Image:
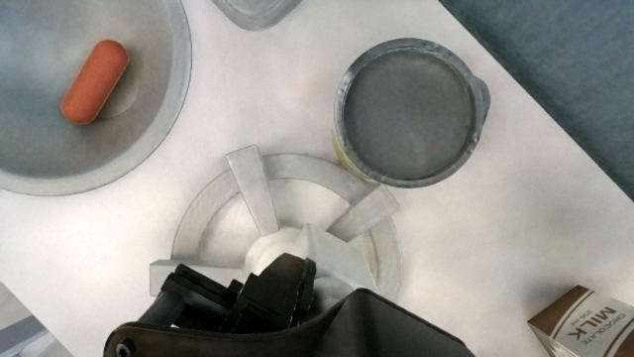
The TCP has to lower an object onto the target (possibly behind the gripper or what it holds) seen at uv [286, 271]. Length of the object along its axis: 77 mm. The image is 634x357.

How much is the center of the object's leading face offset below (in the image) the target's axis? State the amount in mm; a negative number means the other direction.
-7
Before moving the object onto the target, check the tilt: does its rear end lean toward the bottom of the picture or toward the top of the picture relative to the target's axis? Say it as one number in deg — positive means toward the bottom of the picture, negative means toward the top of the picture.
+4
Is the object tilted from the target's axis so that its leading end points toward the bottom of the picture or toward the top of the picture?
up
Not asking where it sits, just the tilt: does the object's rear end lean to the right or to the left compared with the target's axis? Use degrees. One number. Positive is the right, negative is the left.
+2
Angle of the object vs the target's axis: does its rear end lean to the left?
no
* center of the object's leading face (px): (319, 265)
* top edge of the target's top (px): (286, 239)
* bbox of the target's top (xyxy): [254, 239, 318, 304]
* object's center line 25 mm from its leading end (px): (322, 282)
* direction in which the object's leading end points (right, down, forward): [-0.05, -0.06, 1.00]
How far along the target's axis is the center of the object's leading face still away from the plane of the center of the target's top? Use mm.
Hard to tell from nearly end-on: roughly 10 to 32 mm. A look from the side would help.
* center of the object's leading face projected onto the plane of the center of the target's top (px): (318, 258)
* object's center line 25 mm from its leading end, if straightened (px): (321, 278)
